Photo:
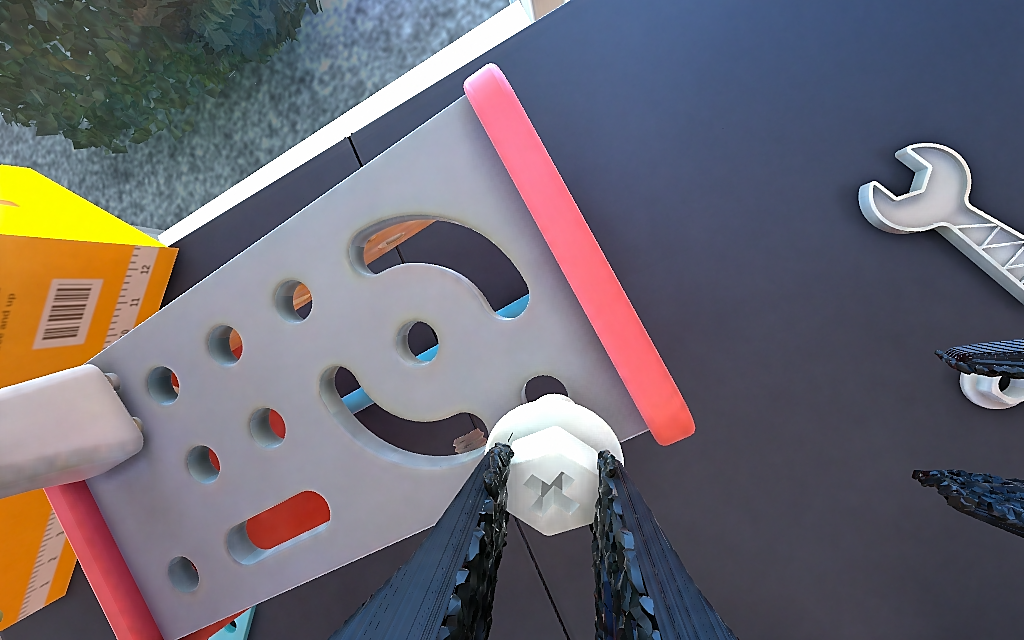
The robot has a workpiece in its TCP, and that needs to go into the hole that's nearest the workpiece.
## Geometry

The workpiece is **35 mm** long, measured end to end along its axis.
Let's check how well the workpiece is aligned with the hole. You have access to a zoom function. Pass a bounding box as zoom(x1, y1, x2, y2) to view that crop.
zoom(460, 330, 640, 510)
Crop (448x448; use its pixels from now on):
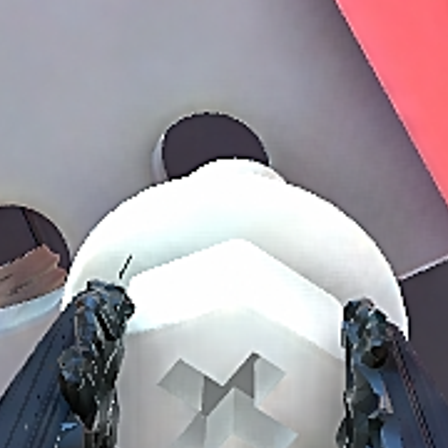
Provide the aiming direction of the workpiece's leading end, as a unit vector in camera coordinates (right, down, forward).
[0.13, -0.28, 0.95]
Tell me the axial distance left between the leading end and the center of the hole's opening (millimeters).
5 mm
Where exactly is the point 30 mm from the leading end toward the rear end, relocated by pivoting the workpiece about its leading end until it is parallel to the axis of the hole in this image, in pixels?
[212, 300]
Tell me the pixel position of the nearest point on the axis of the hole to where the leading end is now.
[205, 182]
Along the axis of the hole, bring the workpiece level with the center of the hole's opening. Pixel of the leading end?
[240, 193]
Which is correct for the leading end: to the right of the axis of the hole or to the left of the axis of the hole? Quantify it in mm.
Right, 5 mm
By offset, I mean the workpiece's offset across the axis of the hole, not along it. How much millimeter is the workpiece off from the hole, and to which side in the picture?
5 mm to the right
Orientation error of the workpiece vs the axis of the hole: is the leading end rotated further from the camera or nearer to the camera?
Nearer
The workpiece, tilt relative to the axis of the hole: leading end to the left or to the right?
Left
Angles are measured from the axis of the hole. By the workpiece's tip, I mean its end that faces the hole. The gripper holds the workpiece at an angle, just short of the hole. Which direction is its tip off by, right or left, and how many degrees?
Left, 7 degrees
